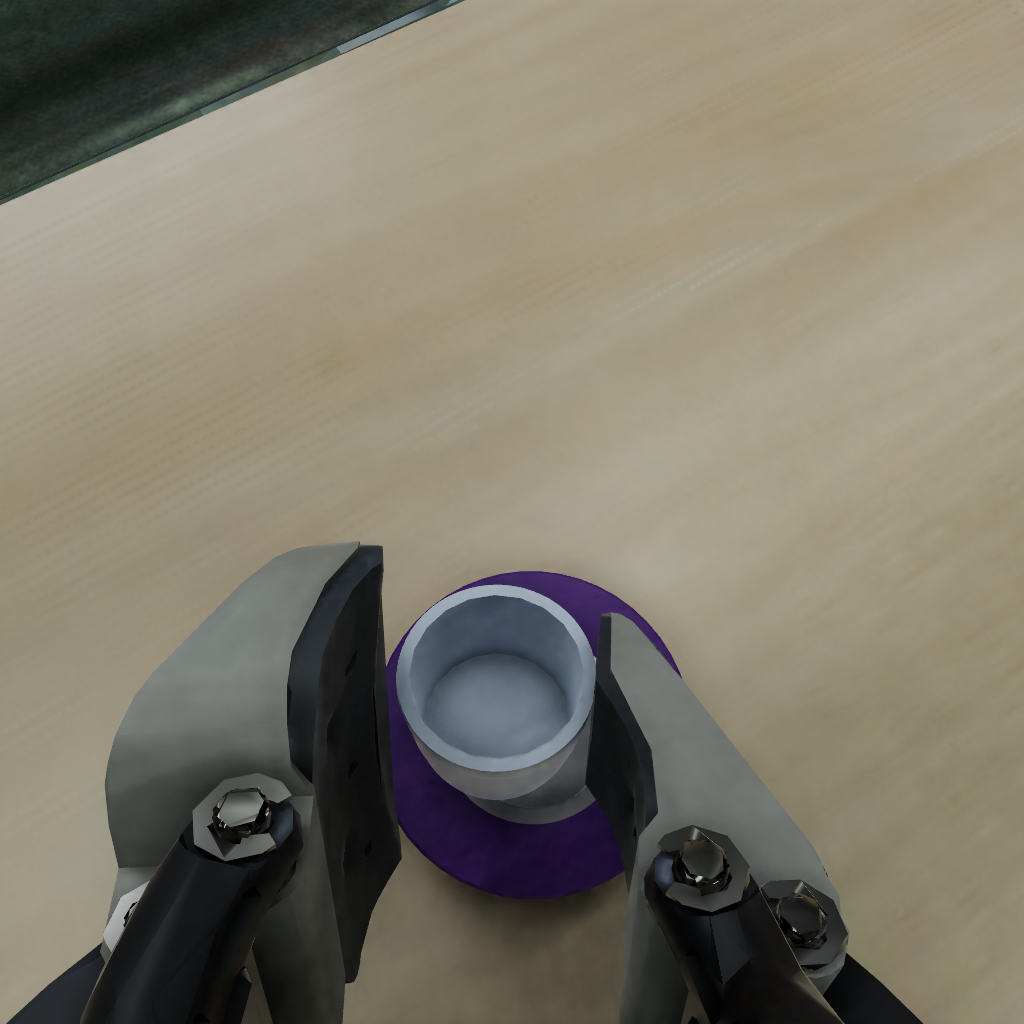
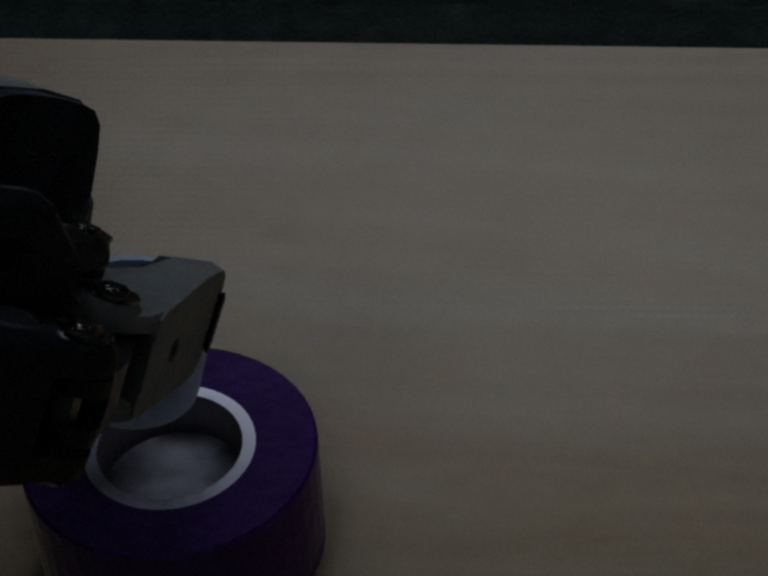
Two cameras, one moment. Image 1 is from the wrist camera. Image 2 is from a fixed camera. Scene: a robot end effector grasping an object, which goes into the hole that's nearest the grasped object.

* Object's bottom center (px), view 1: [496, 726]
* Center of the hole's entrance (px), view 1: [532, 724]
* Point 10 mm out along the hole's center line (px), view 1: [534, 717]
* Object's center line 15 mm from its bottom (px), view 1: [496, 692]
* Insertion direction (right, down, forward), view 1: [-0.01, 0.34, 0.94]
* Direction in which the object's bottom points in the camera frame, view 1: [-0.01, 0.55, 0.83]
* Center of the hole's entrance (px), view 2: [169, 445]
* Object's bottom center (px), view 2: [131, 395]
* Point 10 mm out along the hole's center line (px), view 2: [163, 408]
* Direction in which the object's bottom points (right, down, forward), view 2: [-0.10, 0.86, 0.50]
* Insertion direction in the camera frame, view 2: [0.04, 0.76, 0.65]
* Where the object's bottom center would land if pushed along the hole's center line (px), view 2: [139, 436]
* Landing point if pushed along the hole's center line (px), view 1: [496, 733]

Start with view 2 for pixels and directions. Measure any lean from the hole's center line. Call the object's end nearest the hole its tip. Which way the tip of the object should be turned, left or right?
It should be turned to the right.

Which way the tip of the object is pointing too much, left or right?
It points too much to the left.

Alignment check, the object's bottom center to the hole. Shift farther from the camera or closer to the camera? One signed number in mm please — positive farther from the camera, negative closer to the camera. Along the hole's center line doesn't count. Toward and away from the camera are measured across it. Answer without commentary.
-3.8

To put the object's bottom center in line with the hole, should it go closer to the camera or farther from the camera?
Closer

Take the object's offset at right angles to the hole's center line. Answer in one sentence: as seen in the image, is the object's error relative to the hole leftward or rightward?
Its error is leftward.

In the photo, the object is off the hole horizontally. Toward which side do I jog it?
The right side

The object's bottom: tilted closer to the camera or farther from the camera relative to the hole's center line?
Closer

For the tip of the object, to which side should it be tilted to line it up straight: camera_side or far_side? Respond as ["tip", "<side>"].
["tip", "far_side"]
